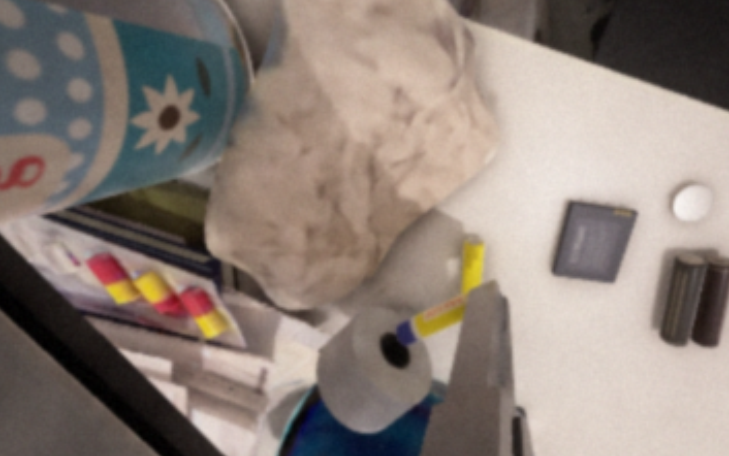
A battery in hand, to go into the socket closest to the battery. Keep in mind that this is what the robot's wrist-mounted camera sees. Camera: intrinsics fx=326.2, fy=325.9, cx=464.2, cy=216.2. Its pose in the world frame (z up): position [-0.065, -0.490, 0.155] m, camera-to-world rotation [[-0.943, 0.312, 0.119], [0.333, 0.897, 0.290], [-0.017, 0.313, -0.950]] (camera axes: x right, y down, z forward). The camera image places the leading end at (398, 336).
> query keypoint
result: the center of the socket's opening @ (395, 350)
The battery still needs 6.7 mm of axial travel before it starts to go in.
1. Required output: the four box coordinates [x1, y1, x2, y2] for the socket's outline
[381, 334, 408, 367]
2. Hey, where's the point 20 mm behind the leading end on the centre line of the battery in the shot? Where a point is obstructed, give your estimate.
(438, 318)
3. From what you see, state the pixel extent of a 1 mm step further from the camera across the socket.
1.4
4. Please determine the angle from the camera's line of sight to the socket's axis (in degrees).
54
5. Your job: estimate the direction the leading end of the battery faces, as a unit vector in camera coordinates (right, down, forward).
[-0.89, 0.44, 0.13]
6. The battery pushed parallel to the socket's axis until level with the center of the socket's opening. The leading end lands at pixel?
(388, 344)
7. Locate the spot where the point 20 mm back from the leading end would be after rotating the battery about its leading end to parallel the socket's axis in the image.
(429, 310)
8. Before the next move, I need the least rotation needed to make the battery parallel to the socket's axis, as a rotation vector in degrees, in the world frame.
[-1, 2, 17]
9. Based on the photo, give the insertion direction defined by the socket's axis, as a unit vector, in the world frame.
[0.91, 0.41, 0.00]
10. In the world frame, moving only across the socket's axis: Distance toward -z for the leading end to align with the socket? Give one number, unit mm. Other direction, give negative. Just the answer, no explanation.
0
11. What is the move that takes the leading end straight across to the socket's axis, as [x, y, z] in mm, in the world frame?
[-1.7, 3.7, 0.0]
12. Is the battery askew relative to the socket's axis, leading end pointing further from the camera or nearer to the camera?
nearer
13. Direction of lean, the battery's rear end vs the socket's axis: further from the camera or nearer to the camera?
further
